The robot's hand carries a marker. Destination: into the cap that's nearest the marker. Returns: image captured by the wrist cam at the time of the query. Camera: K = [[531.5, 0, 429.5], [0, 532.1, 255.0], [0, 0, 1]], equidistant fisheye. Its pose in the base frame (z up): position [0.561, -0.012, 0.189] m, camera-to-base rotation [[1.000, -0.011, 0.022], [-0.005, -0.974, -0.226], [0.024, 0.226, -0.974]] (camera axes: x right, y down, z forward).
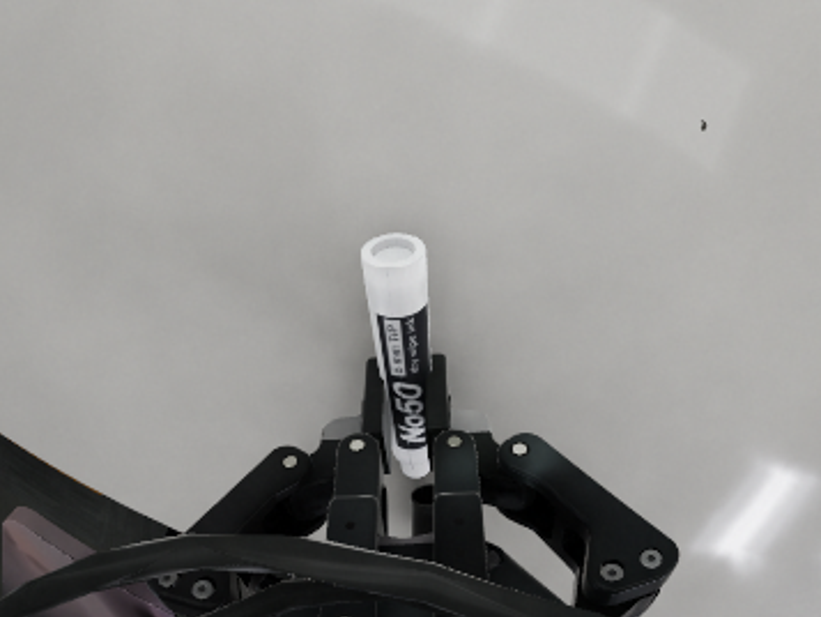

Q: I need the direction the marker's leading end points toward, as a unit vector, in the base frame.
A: [0.05, -0.94, -0.34]

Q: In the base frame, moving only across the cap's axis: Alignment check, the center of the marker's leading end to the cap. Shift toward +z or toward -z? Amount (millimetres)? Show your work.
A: Move to the right ≈ 4.2 mm, along [1.00, 0.06, -0.04]
Move away from the viewer ≈ -2.9 mm, along [-0.04, 0.00, -1.00]
z: 4.2 × -0.04 + -2.9 × -1.0 = 2.7 mm
Answer: 2.7 mm +z

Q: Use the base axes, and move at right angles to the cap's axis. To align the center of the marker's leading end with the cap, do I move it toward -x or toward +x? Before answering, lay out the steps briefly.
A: Move to the right ≈ 4.2 mm, along [1.00, 0.06, -0.04]
Move away from the viewer ≈ -2.9 mm, along [-0.04, 0.00, -1.00]
x: 4.2 × 1.0 + -2.9 × -0.04 = 4.3 mm
Answer: +x

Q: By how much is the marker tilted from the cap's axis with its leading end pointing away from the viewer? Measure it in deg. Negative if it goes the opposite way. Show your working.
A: If it were straight, the marker would be seen about 54° from end-on
It's seen about 35° from end-on
Its tail end leans 54 - 35 = 19° toward the viewer, so its leading end points away from the viewer
Answer: 19

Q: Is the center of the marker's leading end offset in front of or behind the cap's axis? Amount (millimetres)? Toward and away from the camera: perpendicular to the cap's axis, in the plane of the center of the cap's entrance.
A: 2.9 mm behind

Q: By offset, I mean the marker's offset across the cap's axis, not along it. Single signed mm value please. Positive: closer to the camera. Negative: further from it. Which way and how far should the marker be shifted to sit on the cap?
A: 2.9

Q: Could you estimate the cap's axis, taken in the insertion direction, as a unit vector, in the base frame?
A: [0.06, -1.00, -0.01]

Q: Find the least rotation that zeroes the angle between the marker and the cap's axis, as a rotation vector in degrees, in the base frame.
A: [-19, -1, 1]

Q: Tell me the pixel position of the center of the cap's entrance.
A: (429, 494)

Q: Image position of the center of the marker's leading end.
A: (416, 466)

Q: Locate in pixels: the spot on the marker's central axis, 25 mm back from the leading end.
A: (412, 429)

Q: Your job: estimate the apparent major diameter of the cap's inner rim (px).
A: 31

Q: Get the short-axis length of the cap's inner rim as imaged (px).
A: 19

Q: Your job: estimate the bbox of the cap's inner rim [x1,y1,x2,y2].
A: [413, 485, 445, 504]

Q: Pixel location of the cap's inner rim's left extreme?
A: (413, 496)

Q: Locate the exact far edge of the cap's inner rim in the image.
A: (428, 485)

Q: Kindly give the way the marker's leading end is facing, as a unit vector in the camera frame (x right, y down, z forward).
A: [0.05, 0.84, 0.54]

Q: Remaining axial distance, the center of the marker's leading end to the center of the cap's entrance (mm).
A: 13.9 mm

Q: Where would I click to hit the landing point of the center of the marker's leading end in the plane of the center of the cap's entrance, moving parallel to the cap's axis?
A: (418, 491)

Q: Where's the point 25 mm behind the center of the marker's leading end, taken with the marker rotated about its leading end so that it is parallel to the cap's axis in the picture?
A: (411, 415)
